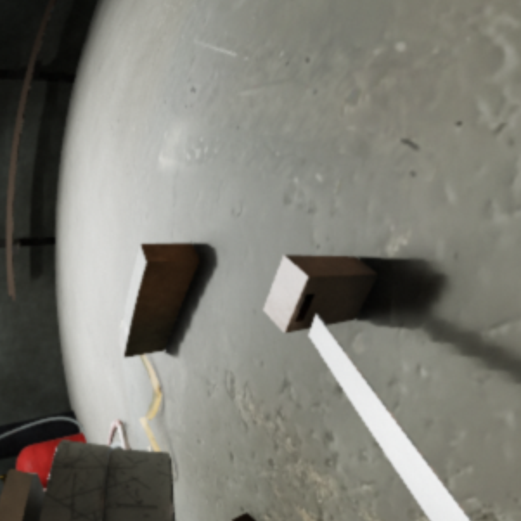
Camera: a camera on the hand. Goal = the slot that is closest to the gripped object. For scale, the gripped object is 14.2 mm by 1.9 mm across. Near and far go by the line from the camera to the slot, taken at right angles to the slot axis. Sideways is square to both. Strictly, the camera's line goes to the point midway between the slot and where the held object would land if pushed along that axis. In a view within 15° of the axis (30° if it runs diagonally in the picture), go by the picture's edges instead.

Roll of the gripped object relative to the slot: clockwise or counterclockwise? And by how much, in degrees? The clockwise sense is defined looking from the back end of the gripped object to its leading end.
Unclear from this view: somewhere between 15 deg clockwise and 14 deg counterclockwise. A closer look or another angle would help.
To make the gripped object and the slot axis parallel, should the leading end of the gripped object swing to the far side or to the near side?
Near side
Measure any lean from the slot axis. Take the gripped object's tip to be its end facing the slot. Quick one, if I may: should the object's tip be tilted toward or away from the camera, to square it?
Toward
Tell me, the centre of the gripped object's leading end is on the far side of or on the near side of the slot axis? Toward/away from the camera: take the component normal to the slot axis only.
Far side
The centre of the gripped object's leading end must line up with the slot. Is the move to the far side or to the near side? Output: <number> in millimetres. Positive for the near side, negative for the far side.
5.7
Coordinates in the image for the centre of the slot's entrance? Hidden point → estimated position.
[304, 307]
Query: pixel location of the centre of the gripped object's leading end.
[313, 325]
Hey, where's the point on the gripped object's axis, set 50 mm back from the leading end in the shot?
[350, 379]
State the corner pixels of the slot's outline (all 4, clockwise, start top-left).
[306, 294], [315, 293], [303, 320], [294, 322]
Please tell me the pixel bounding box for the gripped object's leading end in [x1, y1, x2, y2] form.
[308, 313, 318, 335]
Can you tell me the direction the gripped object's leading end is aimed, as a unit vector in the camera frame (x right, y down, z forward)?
[-0.38, -0.47, 0.80]
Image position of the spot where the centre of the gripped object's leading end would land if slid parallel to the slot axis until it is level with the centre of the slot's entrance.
[304, 316]
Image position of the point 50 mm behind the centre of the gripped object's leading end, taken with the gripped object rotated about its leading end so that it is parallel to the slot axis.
[375, 385]
